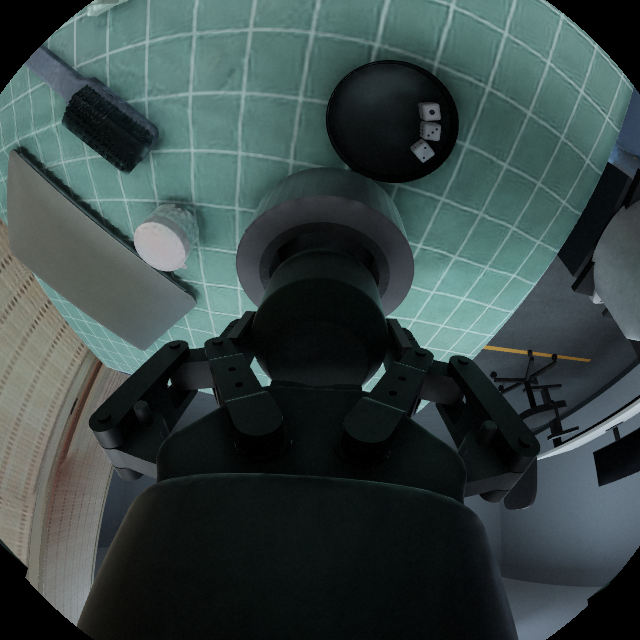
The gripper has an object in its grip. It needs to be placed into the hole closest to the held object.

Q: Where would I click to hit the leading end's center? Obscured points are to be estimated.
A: (322, 304)
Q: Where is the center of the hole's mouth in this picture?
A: (323, 279)
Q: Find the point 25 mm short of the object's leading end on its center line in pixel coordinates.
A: (320, 322)
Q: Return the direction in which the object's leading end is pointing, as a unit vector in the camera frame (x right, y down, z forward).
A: [0.04, -0.45, 0.89]
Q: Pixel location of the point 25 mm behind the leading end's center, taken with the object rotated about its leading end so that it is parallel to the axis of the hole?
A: (319, 335)
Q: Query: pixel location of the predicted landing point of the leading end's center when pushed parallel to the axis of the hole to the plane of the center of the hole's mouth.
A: (323, 285)
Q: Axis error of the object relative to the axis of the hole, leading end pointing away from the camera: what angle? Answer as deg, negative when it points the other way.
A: 24
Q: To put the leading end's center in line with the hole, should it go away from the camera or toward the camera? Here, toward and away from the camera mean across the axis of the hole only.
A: Toward
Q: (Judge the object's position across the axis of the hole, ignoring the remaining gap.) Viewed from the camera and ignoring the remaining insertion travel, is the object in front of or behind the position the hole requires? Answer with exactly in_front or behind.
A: behind
